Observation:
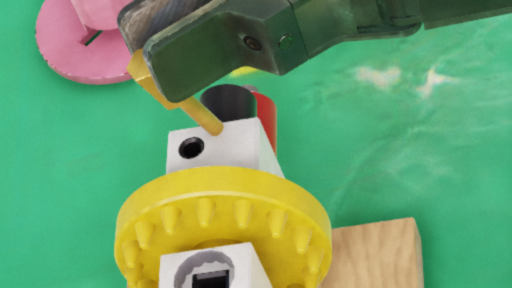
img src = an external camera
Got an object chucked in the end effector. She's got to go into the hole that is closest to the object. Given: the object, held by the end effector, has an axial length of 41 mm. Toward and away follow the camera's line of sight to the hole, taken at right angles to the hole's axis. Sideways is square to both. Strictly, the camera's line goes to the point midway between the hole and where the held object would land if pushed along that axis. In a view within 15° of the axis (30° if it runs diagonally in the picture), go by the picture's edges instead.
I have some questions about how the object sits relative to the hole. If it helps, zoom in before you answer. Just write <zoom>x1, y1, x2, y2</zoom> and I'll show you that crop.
<zoom>130, 30, 270, 170</zoom>
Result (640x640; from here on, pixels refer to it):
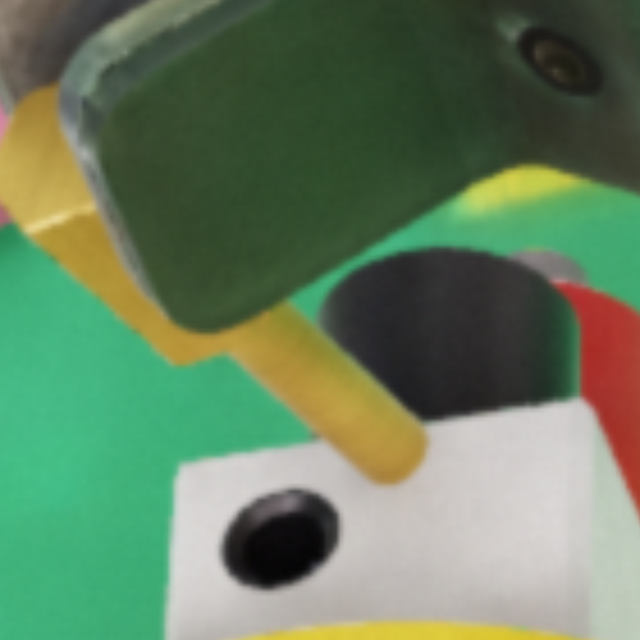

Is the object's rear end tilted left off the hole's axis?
Yes

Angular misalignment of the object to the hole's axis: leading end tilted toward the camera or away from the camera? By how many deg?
3° away

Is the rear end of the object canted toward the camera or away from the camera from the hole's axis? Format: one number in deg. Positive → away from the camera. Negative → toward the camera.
-3
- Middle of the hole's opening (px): (280, 539)
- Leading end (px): (399, 456)
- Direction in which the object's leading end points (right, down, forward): [0.47, 0.44, 0.77]
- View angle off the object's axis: 41°
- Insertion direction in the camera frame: [0.27, 0.61, 0.75]
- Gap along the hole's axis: 1.0 mm
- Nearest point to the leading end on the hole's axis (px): (275, 529)
